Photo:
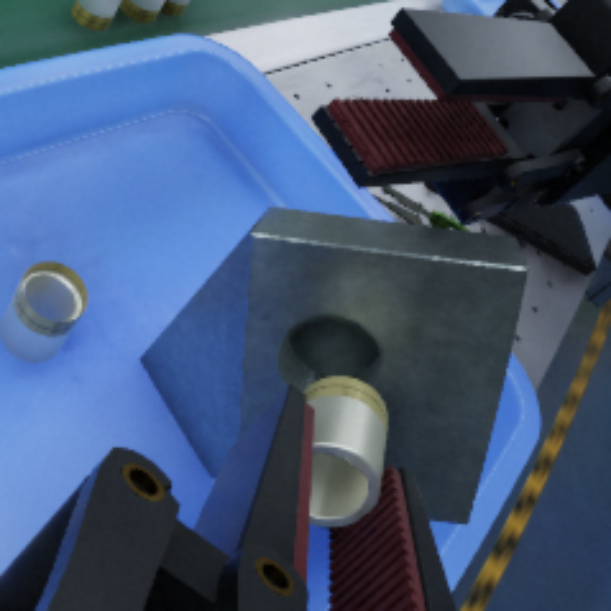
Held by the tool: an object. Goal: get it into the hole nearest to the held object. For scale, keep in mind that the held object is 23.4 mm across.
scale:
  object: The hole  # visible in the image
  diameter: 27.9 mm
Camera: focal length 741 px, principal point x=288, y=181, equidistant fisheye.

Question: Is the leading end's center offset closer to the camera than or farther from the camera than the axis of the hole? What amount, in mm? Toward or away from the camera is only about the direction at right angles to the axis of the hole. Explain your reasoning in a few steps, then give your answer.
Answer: Leading end at x=341, y=416, hole at x=329, y=362
Gap along the axis ≈ 15.9 mm
Pushed straight in, it lands at x=346, y=385
Its miss has a component of 18.6 px farther from the camera
Scale that way ≈ 3.25 px/mm
Offset = 18.6 / 3.25 = 5.7 mm
Answer: 5.7 mm farther
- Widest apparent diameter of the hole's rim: 105 px
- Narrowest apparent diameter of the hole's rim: 92 px
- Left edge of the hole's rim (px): x=278, y=352
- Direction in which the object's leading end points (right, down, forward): [0.17, -0.24, 0.96]
